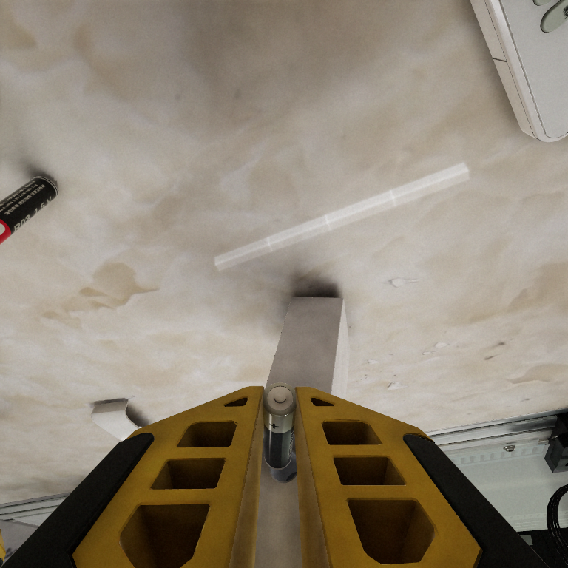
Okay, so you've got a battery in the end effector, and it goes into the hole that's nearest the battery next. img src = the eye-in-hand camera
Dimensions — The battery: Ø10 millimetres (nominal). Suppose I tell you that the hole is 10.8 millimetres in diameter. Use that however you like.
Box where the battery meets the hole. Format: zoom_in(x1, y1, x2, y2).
zoom_in(200, 400, 310, 510)
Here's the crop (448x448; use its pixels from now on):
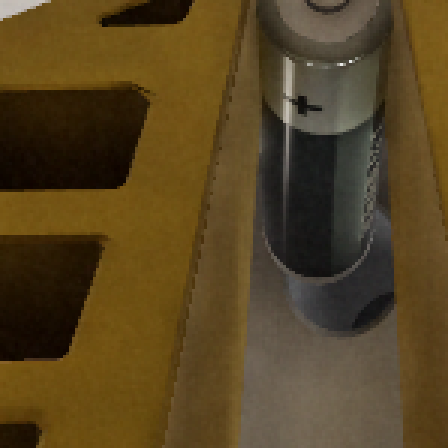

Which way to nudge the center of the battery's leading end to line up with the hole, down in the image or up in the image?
Down

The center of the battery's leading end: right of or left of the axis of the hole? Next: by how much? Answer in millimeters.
1.6 mm left

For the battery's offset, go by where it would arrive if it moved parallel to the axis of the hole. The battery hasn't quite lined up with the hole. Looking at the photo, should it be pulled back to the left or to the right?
It should be pulled back to the right.

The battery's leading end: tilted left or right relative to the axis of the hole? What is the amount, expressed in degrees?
14° left
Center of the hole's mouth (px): (343, 263)
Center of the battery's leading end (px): (318, 226)
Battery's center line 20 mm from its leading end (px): (321, 133)
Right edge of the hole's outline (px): (401, 259)
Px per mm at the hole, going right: 10.7
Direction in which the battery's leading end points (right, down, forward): [-0.03, 0.75, 0.67]
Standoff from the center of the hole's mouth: 3.7 mm
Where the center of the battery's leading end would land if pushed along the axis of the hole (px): (327, 240)
